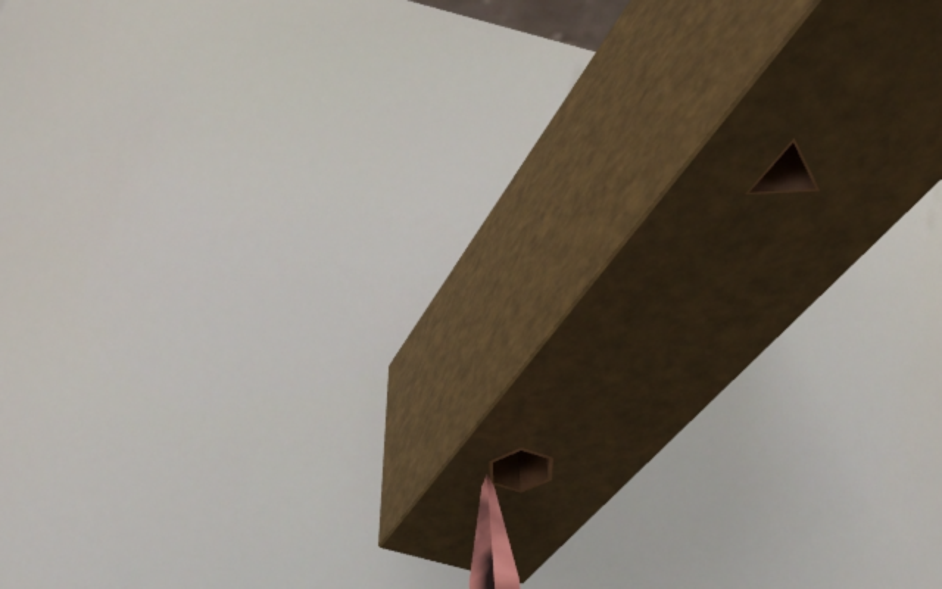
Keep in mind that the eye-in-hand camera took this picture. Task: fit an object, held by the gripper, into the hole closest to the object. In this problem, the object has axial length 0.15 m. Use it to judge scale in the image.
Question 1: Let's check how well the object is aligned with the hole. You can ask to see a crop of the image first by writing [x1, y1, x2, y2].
[340, 339, 590, 589]
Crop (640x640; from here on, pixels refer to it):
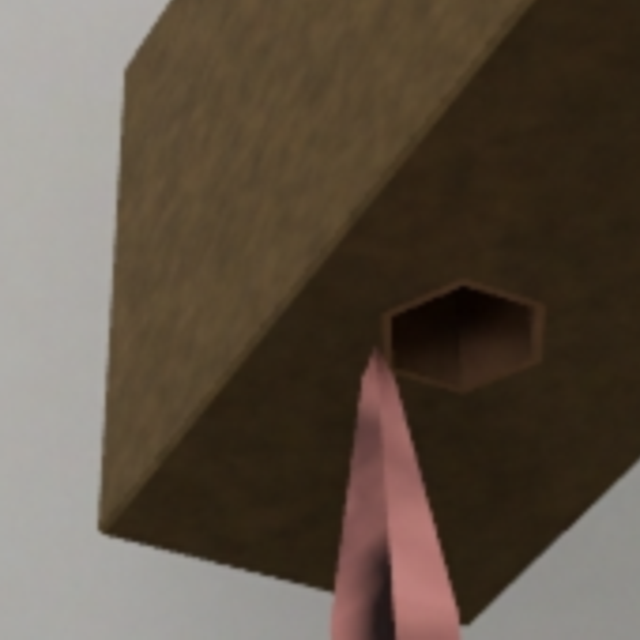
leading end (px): [375, 344]
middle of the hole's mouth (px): [463, 337]
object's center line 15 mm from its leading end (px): [390, 561]
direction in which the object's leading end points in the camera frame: [-0.04, -0.58, 0.82]
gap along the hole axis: 2 mm
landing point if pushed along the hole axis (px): [374, 318]
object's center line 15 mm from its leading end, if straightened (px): [385, 585]
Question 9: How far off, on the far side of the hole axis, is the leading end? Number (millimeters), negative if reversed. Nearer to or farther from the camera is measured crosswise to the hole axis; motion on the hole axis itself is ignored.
-2
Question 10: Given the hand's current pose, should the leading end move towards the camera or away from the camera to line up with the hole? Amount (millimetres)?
away, 2 mm
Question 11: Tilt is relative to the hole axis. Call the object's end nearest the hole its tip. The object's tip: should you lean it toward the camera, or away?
toward
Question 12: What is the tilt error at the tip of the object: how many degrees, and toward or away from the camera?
8° away from the camera
